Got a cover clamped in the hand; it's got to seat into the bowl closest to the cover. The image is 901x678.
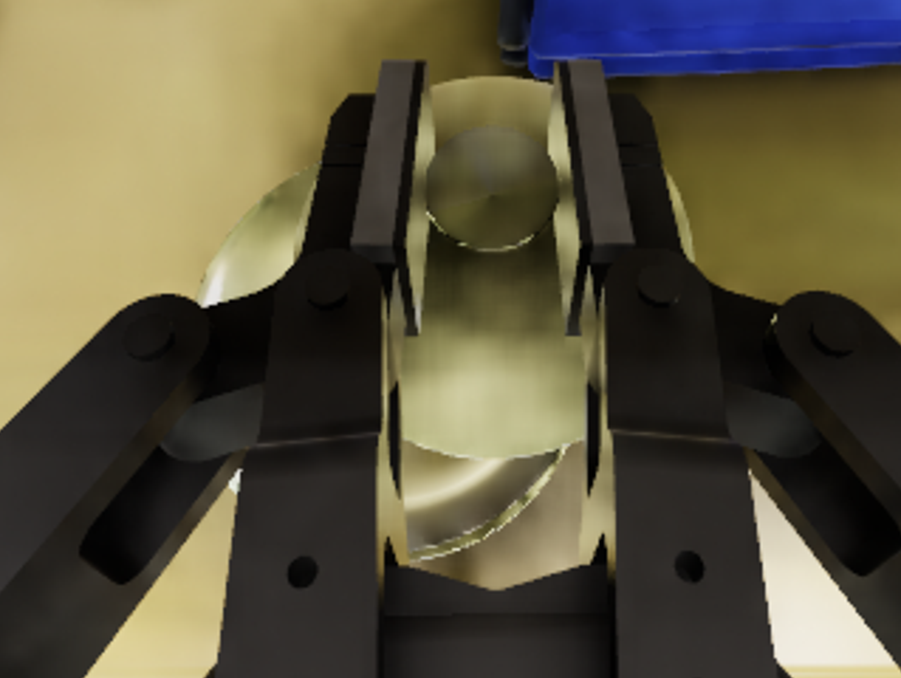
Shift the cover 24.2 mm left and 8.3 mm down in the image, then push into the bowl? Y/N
Yes. It's already straight, so go ahead.
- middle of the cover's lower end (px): (493, 248)
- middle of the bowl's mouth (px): (386, 327)
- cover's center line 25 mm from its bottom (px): (491, 195)
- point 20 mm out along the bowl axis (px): (370, 304)
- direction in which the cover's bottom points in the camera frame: [0.00, 0.41, 0.91]
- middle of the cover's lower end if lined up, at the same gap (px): (361, 292)
